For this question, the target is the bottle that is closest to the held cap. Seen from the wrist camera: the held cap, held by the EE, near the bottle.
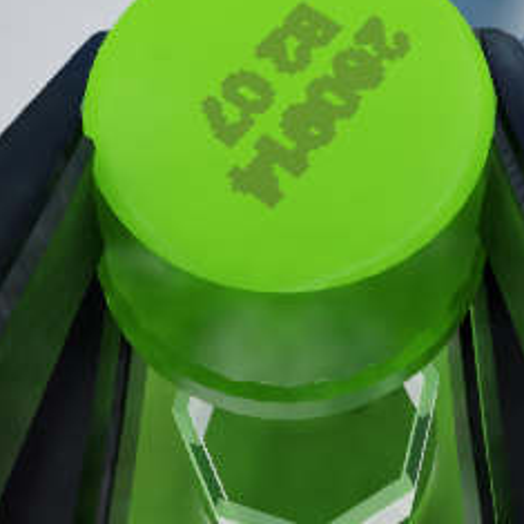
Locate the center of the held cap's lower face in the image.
[293, 210]
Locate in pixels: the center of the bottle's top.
[306, 392]
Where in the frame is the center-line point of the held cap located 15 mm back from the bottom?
[290, 110]
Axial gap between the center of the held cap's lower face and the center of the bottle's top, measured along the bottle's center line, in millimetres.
Unclear when looking along the axis: about 17 to 31 mm. A look from the side would settle it.
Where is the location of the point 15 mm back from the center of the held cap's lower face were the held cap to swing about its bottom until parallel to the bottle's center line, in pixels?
[283, 132]
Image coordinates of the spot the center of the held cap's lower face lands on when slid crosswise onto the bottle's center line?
[293, 305]
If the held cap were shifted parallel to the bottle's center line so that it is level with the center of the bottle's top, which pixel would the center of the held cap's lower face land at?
[305, 310]
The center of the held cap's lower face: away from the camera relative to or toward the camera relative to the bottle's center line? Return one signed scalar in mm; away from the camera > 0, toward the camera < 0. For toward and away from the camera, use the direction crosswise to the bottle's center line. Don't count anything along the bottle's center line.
+7.5
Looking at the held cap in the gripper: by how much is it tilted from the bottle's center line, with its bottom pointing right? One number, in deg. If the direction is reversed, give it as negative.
-3
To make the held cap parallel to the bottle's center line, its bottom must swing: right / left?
right
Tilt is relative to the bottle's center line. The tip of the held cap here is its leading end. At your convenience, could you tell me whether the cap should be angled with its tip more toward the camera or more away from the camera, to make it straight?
Away
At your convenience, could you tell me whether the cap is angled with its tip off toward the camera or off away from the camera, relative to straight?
Toward
